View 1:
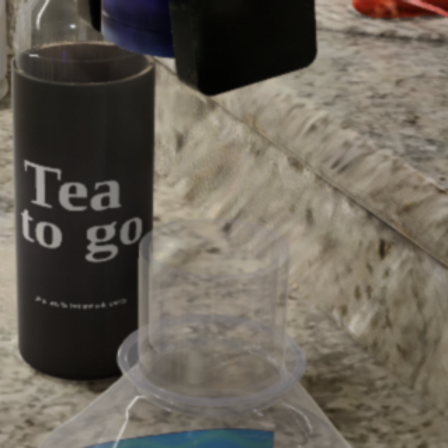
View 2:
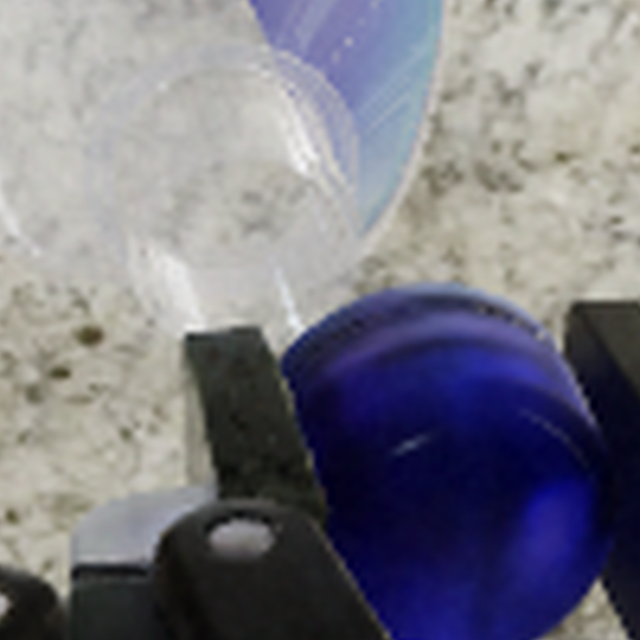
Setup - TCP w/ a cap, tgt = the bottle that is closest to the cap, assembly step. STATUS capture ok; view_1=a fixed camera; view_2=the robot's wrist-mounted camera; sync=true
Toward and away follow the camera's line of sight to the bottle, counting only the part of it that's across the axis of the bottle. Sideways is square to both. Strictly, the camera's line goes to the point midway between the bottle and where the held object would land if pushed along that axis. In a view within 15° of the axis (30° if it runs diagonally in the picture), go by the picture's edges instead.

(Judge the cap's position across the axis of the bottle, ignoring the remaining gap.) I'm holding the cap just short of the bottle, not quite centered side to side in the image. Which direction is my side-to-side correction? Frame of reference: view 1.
Rightward.

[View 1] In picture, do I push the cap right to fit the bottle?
Yes

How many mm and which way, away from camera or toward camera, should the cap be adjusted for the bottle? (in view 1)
9.9 mm toward the camera.
